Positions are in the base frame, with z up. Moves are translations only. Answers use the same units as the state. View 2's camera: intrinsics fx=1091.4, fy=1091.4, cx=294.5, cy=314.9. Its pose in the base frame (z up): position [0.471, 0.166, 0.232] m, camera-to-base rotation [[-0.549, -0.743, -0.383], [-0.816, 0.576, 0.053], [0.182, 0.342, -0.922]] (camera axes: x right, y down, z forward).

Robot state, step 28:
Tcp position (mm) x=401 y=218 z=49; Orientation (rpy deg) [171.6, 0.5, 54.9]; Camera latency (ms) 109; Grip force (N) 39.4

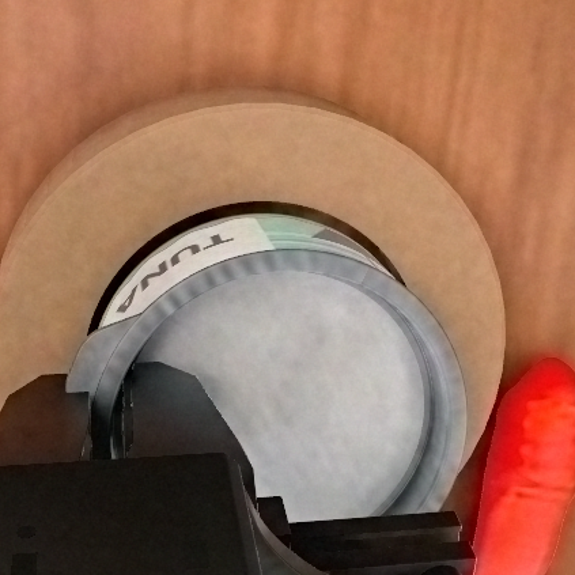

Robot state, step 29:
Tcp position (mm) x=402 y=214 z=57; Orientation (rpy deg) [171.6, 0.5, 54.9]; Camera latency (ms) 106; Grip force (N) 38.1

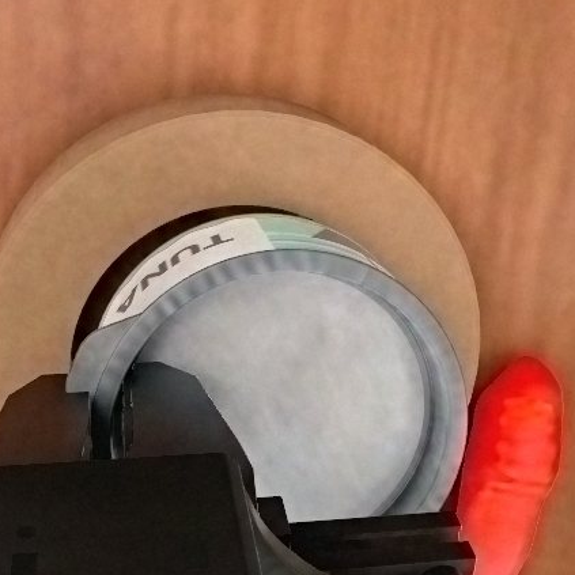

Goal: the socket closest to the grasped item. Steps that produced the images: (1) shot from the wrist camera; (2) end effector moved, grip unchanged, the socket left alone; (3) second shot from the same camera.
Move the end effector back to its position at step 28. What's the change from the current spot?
x=-1 y=4 z=-8
